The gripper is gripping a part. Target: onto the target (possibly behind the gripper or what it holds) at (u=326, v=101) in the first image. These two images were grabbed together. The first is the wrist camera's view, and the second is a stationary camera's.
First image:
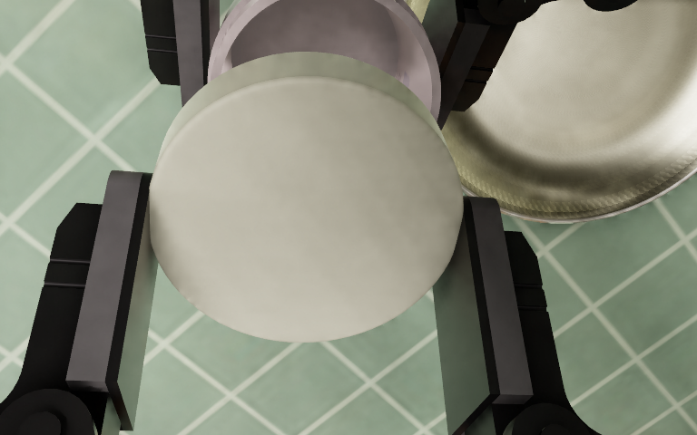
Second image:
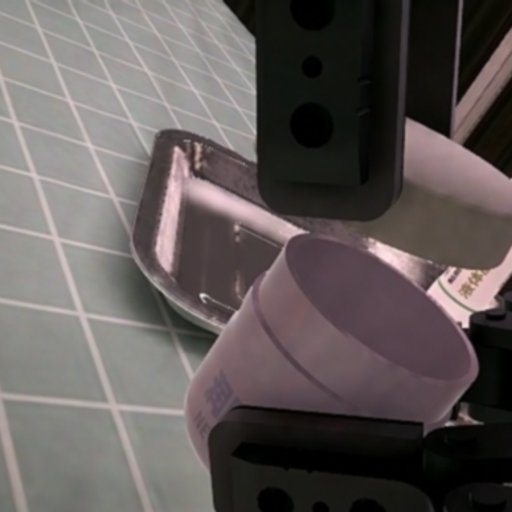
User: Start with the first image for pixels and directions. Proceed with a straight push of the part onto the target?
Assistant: Not yet. Swing the part's back end 2.2° to the right and 7.8° nearer to the camera, pivoting on its leading end. Move the part 6.8 mm to the right and 11.4 mm nearer to the camera. Then push it straight on.
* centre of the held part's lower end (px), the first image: [306, 192]
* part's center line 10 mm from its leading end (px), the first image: [307, 222]
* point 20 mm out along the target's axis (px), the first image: [335, 133]
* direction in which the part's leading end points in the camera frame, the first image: [-0.08, -0.54, 0.84]
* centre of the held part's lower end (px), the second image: [380, 197]
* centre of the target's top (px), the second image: [384, 304]
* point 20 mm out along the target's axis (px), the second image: [443, 223]
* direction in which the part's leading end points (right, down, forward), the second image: [-0.41, 0.82, 0.40]
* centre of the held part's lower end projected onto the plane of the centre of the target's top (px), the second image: [336, 261]
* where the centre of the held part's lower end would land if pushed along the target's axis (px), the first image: [302, 161]
